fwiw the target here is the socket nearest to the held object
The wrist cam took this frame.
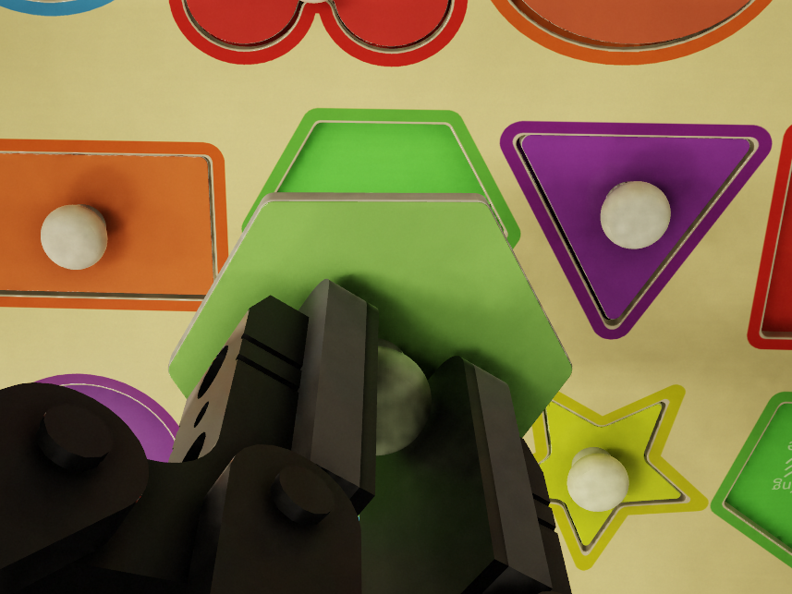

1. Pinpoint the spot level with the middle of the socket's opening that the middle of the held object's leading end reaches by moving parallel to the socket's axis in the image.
(381, 170)
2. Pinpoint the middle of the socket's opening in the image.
(380, 231)
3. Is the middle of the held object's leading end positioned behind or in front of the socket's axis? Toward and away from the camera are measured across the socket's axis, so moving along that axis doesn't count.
In front
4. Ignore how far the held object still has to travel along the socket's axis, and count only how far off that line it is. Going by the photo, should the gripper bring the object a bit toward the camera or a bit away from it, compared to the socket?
A bit away from the camera, 12.8 mm.
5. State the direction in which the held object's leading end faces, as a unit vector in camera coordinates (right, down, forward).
[-0.03, -0.45, 0.89]
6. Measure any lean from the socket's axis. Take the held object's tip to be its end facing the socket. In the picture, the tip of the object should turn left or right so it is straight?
right
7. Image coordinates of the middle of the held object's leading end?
(370, 359)
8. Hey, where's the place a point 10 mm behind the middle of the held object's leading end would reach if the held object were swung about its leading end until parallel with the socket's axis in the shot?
(368, 395)
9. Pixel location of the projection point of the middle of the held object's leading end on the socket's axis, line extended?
(369, 447)
